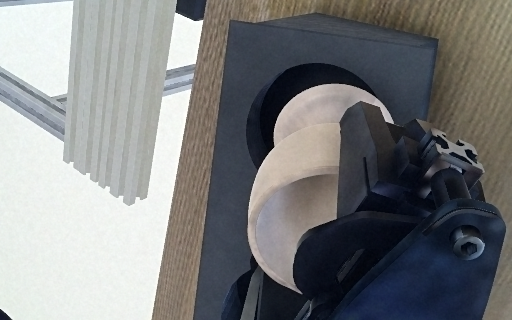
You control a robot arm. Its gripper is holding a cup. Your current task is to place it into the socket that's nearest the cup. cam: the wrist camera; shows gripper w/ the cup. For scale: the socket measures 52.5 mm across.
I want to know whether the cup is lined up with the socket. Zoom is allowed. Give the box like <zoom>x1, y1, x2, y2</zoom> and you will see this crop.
<zoom>170, 0, 450, 280</zoom>
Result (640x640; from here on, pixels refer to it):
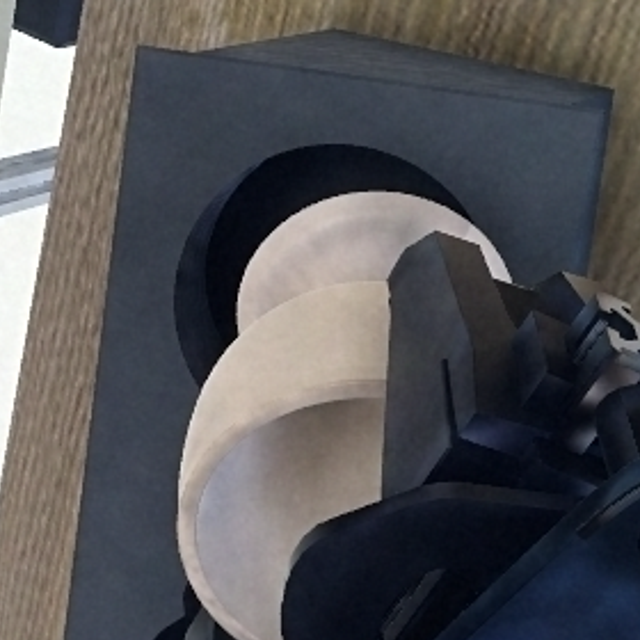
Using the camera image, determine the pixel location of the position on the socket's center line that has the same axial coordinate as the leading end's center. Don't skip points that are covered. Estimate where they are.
x=328, y=314
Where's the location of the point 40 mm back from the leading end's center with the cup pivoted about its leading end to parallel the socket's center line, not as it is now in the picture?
x=365, y=365
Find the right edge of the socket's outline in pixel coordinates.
x=496, y=310
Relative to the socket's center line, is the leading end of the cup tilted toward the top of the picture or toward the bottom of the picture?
Up
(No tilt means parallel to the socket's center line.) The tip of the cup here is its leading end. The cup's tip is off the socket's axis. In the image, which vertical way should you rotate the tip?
Down
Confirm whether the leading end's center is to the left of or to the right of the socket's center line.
Right
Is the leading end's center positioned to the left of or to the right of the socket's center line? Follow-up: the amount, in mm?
Right, 7.2 mm
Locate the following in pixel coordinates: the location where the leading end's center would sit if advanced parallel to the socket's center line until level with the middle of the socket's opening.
x=376, y=305
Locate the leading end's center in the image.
x=374, y=313
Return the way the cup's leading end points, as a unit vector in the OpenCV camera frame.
[0.12, -0.52, 0.84]
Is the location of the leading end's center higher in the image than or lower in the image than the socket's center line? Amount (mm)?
Higher, 0.3 mm
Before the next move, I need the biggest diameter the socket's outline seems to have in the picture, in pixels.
323 px
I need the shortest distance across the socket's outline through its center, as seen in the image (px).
316 px
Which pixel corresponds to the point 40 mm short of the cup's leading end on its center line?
x=371, y=463
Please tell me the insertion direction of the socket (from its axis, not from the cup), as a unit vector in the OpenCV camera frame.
[0.16, -0.20, 0.97]
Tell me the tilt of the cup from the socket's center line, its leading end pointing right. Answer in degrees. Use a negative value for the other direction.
-2
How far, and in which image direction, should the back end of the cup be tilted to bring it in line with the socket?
2° to the left
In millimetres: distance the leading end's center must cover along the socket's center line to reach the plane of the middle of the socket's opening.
Can't tell exactly when looking along the axis: roughly 0 to 20 mm. A look from the side would help.
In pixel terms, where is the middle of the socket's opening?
x=331, y=306
